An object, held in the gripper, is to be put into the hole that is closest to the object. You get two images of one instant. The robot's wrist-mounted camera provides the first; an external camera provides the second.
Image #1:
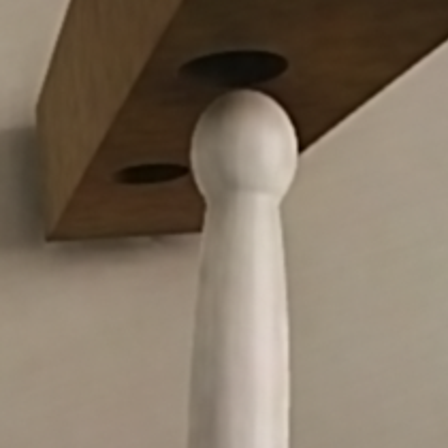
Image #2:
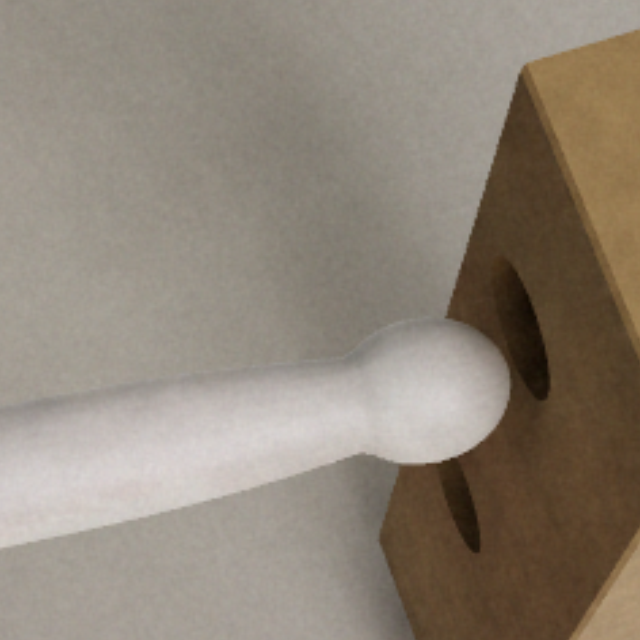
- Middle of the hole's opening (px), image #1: (232, 70)
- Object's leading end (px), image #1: (245, 91)
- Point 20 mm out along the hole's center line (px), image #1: (247, 207)
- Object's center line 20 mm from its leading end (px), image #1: (242, 226)
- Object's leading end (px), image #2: (508, 373)
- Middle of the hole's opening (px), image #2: (520, 327)
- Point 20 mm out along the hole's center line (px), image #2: (339, 385)
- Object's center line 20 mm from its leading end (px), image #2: (323, 410)
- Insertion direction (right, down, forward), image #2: [0.93, -0.30, 0.22]
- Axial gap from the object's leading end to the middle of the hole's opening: 1.8 mm
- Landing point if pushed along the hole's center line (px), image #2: (524, 367)
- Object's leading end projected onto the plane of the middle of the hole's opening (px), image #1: (243, 80)

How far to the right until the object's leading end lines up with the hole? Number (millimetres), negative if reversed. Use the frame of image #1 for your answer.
-1.5

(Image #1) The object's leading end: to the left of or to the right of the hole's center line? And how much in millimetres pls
Right, 1.5 mm

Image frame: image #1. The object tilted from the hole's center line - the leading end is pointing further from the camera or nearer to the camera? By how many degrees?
Further, 0.6°

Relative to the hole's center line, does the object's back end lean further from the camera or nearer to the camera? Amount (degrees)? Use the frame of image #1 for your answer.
Nearer, 0.6°

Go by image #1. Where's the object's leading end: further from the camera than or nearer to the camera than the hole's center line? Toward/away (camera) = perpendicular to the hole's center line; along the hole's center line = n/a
Further

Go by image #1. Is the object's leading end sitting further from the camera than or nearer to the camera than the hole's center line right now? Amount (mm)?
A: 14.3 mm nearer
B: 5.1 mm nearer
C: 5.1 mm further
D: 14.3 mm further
C
